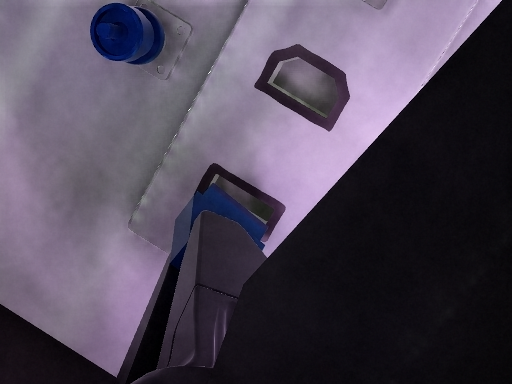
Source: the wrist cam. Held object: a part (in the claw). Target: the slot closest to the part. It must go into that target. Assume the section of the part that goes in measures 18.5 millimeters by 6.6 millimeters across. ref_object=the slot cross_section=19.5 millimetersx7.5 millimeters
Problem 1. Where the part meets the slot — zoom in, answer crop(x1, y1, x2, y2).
crop(170, 120, 310, 260)
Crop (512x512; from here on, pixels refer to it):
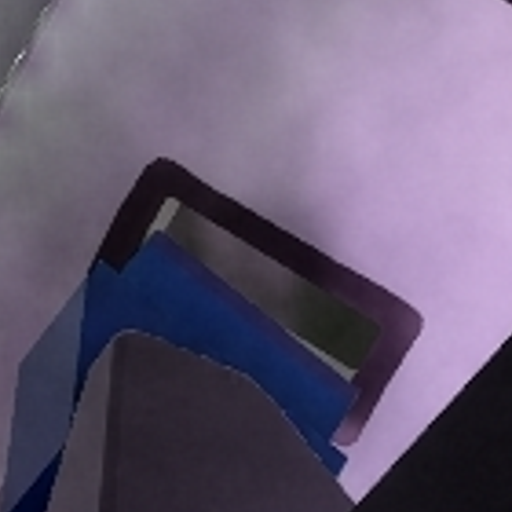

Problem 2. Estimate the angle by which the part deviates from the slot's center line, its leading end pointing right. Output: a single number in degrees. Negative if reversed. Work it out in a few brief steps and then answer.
Leading end at [235, 338]
10 mm back along its center line: [186, 406]
If it were straight, that would be at [205, 372]
The difference has a component of 20.7 px left
At about 14.46 px/mm, that's 20.7 / 14.46 = 1.4 mm
Its tail end leans asin(1.4 / 10) = 8° that way, so its leading end points right
So: 8

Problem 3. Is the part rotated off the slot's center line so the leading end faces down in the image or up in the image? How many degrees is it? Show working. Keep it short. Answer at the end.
Leading end at [235, 338]
10 mm back along its center line: [186, 406]
If it were straight, that would be at [205, 372]
The difference has a component of 35.8 px down in the image
At about 14.32 px/mm, that's 35.8 / 14.32 = 2.5 mm
Its tail end leans asin(2.5 / 10) = 14° that way, so its leading end points up in the image
So: 14 deg up

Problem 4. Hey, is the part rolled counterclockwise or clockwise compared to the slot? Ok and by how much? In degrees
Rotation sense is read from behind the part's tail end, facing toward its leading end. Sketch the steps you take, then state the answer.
Across its leading end, its midline runs from [134, 258] to [335, 419]
Matched to the slot, that would run from [125, 271] to [344, 406]
So it's rolled about 9° clockwise
So: 9 deg clockwise

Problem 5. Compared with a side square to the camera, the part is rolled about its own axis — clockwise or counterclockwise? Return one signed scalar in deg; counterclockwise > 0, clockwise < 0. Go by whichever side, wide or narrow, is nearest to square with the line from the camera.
-3
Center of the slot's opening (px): [251, 300]
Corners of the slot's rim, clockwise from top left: [167, 193], [385, 326], [335, 407], [120, 274]
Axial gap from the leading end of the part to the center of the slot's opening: 9.5 mm
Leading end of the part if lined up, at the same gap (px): [226, 328]
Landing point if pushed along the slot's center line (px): [259, 310]
